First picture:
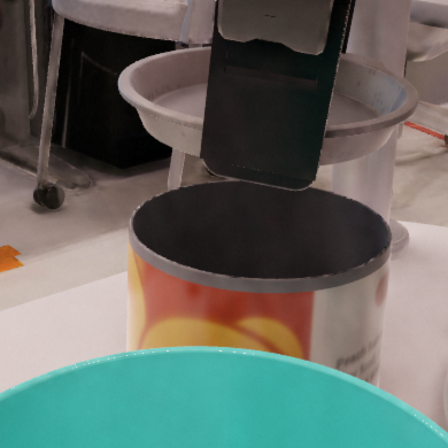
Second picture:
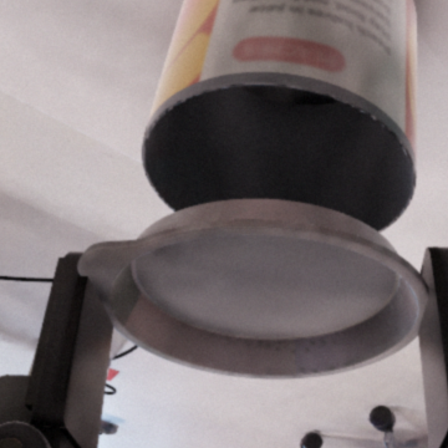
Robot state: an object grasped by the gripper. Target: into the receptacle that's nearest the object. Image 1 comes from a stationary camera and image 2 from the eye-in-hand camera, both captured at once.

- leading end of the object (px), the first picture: (266, 120)
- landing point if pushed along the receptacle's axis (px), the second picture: (279, 180)
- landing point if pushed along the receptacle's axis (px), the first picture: (260, 222)
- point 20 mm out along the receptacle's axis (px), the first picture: (264, 141)
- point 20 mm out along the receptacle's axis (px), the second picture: (265, 257)
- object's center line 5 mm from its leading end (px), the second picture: (264, 300)
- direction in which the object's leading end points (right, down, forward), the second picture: [0.04, -0.75, 0.66]
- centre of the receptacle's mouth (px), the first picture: (260, 222)
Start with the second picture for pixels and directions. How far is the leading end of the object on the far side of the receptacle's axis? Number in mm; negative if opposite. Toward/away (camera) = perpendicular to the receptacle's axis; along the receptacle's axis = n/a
-0.2
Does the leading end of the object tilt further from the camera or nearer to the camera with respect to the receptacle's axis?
further
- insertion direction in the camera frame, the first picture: [-0.05, 0.94, 0.33]
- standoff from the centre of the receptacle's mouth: 25.2 mm
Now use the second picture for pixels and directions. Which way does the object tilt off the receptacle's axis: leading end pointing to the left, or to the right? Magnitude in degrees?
left, 5 degrees
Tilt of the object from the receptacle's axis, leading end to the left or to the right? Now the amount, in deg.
left, 5 degrees
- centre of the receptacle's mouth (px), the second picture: (276, 180)
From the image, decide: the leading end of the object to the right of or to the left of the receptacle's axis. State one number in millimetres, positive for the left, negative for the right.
-0.5
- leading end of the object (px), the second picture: (265, 278)
